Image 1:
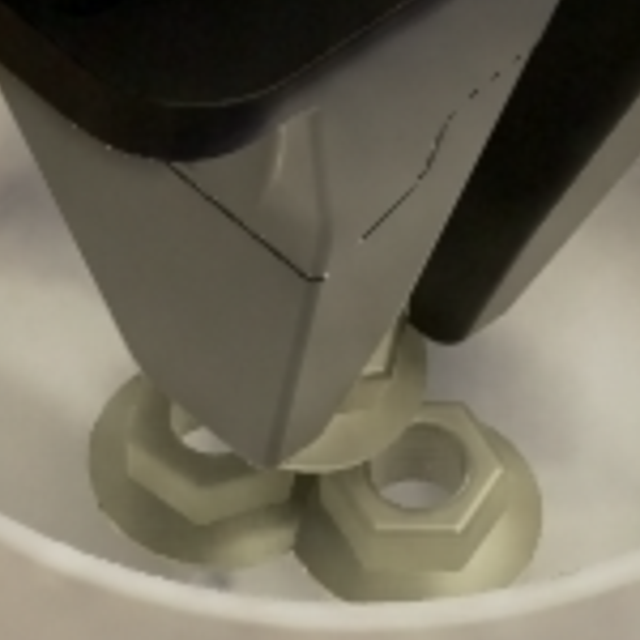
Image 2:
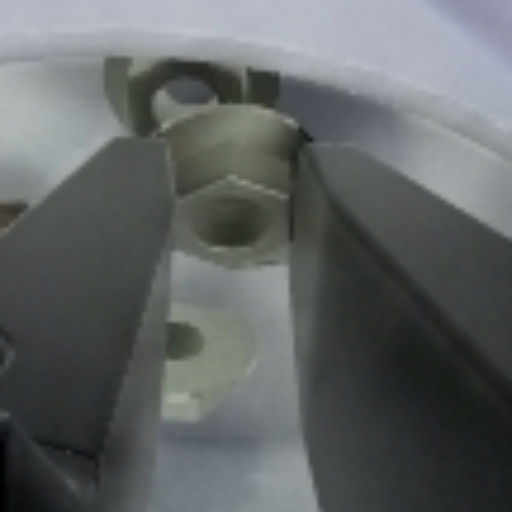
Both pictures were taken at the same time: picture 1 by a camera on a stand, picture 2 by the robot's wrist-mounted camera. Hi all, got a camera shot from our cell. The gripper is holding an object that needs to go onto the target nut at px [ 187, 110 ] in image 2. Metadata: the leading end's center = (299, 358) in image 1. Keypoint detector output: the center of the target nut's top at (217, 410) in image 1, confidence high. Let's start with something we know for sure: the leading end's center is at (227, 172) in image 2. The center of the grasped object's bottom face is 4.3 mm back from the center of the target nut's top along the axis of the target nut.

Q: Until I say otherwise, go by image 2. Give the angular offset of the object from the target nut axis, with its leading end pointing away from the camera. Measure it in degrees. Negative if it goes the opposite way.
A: -12.3
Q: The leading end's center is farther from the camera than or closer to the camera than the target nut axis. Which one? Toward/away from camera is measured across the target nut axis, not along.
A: farther
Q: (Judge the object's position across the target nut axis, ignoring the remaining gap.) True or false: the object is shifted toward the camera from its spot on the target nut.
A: False
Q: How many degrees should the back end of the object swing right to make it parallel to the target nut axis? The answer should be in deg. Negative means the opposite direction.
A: -7.2
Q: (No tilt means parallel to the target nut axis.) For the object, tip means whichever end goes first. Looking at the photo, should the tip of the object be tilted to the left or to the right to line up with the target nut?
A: To the right.
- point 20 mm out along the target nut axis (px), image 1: (222, 202)
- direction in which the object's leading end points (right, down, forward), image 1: [-0.31, 0.49, 0.82]
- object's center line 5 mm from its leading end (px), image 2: (230, 220)
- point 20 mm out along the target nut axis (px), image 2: (161, 259)
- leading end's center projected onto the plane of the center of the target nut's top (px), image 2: (231, 143)
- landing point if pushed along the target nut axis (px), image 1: (297, 402)
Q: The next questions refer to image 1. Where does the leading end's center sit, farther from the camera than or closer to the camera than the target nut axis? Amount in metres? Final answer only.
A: farther, 0.0006 m
